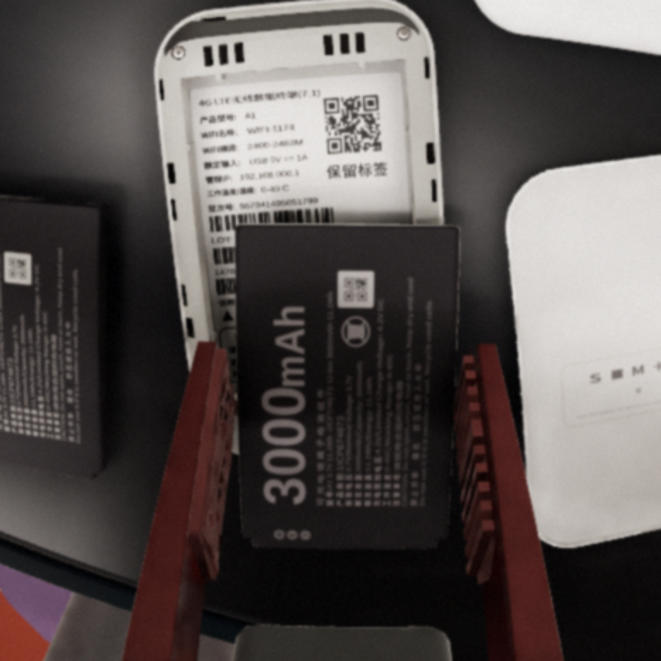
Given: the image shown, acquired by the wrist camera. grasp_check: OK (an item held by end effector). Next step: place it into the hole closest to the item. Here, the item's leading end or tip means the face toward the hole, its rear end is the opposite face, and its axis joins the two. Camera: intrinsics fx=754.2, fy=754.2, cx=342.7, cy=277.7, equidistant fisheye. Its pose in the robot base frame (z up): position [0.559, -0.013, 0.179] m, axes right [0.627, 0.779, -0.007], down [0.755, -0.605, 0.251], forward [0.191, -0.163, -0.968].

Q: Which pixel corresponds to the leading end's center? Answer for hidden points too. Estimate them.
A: (346, 389)
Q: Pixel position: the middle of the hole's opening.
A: (305, 240)
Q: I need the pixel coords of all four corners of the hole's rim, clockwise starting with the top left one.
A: (178, 76), (407, 57), (424, 393), (216, 406)
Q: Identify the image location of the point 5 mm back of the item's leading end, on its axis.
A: (346, 395)
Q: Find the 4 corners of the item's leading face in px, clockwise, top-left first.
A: (238, 223), (456, 224), (444, 536), (244, 535)
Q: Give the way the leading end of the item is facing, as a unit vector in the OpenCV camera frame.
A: [0.00, -0.12, 0.99]
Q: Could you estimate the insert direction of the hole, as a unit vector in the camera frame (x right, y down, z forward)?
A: [0.01, -0.25, 0.97]
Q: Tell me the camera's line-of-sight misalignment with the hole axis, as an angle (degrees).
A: 12
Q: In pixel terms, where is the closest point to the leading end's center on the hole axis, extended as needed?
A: (304, 245)
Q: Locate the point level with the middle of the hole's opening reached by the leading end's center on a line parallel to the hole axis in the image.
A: (346, 380)
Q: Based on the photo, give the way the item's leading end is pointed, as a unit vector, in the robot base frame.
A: [0.09, -0.09, -0.99]
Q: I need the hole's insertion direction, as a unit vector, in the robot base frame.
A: [0.00, 0.00, -1.00]
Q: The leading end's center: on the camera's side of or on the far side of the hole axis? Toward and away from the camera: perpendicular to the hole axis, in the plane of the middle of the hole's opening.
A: far side
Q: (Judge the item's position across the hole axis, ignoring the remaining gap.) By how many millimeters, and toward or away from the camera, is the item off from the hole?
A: 32.3 mm away from the camera.
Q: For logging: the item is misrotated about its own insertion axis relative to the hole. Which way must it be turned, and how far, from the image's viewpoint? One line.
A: counterclockwise 5 degrees
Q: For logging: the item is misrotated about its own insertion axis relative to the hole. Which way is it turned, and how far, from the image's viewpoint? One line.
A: clockwise 5 degrees
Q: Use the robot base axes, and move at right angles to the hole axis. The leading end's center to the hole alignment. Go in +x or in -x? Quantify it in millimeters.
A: 31.6 mm -x
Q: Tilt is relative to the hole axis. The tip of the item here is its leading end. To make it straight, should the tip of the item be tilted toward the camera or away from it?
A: The tip should be tilted 7° toward the camera.
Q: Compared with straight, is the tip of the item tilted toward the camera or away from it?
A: The tip is tilted 7° away from the camera.
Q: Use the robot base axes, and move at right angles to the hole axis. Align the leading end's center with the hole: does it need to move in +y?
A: yes
